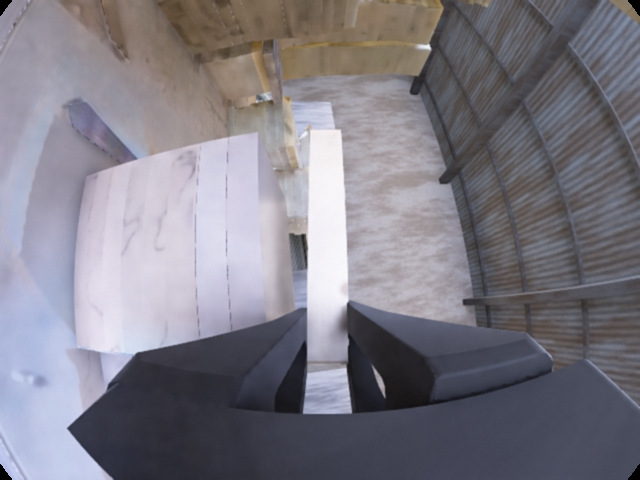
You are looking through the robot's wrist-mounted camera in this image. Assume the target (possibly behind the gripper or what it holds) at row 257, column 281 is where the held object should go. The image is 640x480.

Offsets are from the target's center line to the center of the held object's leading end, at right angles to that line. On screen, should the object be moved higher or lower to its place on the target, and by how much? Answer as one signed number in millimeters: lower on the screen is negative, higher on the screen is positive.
+6.4 mm

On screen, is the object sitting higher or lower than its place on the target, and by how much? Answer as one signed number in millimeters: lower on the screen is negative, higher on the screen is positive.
-6.4 mm

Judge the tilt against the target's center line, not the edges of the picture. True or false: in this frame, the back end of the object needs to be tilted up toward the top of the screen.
True

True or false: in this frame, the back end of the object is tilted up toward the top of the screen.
False

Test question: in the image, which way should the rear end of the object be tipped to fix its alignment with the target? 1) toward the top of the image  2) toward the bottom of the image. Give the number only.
1
